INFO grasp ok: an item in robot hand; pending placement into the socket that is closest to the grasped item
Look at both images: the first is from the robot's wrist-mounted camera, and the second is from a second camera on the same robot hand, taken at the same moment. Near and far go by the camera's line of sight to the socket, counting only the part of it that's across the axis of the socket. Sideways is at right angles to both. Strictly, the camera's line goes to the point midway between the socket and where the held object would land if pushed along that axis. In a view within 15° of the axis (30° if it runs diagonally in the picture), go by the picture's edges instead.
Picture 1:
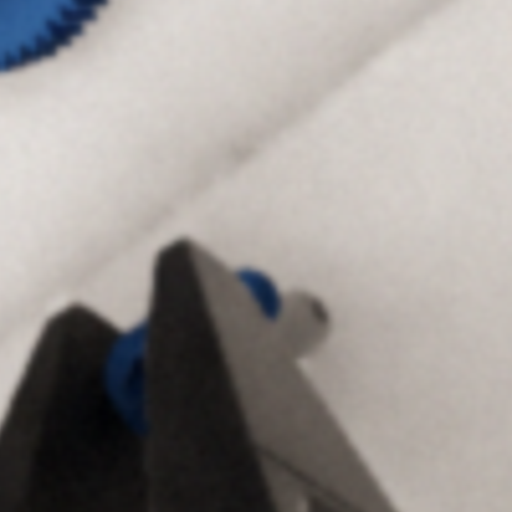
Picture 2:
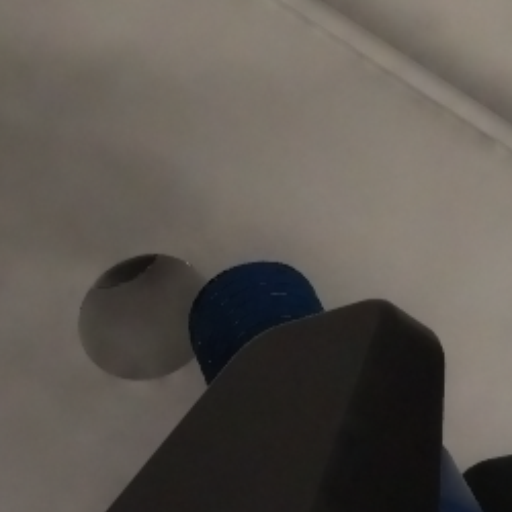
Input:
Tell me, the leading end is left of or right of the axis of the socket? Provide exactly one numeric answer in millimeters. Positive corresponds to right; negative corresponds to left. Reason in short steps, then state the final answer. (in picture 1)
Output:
Leading end at (250, 298), socket at (298, 323)
Gap along the axis ≈ 9.1 mm
Pushed straight in, it lands at (278, 279)
Its miss has a component of 20.4 px left
Scale that way ≈ 7.04 px/mm
Offset = 20.4 / 7.04 = 2.9 mm
Answer: -2.9
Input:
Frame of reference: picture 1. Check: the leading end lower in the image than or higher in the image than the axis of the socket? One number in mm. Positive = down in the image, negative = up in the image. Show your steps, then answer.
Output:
Leading end at (250, 298), socket at (298, 323)
Gap along the axis ≈ 9.1 mm
Pushed straight in, it lands at (278, 279)
Its miss has a component of 40.6 px up in the image
Scale that way ≈ 7.37 px/mm
Offset = 40.6 / 7.37 = 5.5 mm
Answer: -5.5
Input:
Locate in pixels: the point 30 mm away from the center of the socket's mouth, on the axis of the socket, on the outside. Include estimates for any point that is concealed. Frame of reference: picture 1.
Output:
(198, 403)
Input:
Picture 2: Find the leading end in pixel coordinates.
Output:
(251, 314)
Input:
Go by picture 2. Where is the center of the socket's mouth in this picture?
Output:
(147, 318)
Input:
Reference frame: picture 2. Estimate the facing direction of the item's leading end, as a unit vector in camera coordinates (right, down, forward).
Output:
[-0.23, -0.41, 0.88]
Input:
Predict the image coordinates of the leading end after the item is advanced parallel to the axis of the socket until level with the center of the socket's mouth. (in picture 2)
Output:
(214, 251)
